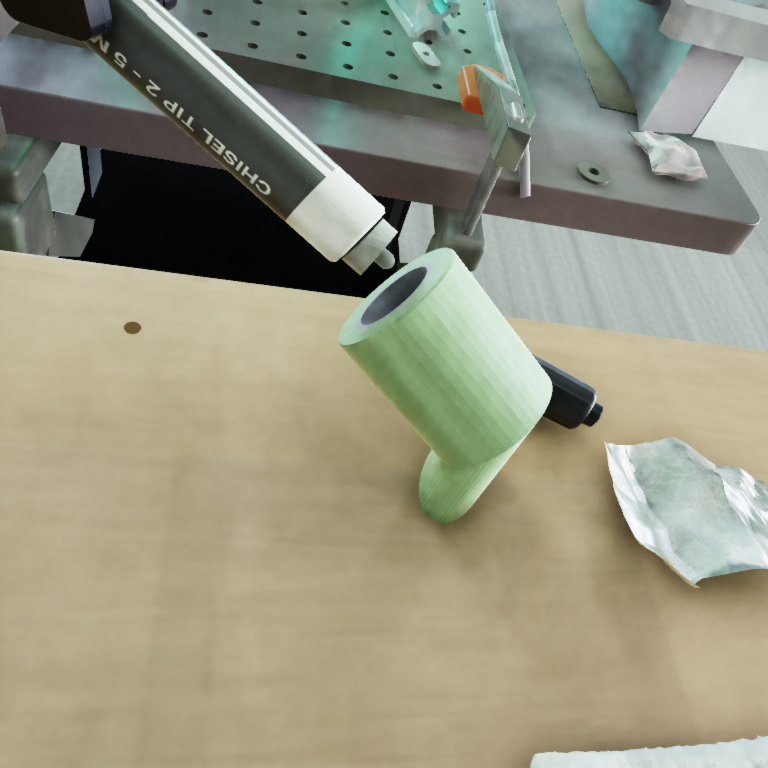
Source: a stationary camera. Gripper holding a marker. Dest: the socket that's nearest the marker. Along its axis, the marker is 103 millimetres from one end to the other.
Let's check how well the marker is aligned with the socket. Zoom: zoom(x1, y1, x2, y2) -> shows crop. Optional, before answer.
zoom(150, 0, 540, 390)
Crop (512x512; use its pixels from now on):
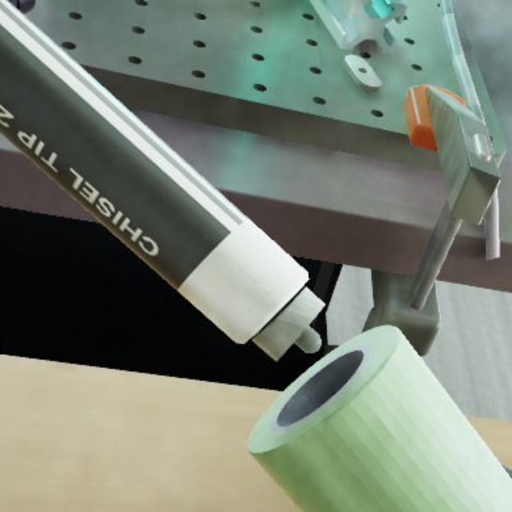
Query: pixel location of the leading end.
[318, 349]
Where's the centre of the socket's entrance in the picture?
[319, 387]
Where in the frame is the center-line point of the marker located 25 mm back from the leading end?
[209, 250]
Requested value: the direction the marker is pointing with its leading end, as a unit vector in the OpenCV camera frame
[0.74, 0.65, 0.17]
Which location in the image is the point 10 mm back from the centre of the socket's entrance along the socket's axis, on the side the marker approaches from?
[284, 344]
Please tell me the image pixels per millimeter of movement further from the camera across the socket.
1.4
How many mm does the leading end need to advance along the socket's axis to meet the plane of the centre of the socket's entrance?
6 mm
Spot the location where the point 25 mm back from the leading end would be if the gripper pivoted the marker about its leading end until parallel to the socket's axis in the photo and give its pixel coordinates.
[225, 233]
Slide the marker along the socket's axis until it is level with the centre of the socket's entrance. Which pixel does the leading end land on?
[338, 374]
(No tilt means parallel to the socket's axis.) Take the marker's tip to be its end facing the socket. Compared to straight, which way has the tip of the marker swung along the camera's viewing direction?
Toward the camera
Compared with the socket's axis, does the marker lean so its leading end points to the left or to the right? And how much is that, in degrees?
right, 9 degrees
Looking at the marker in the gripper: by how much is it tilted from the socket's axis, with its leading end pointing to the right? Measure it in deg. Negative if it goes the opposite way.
9
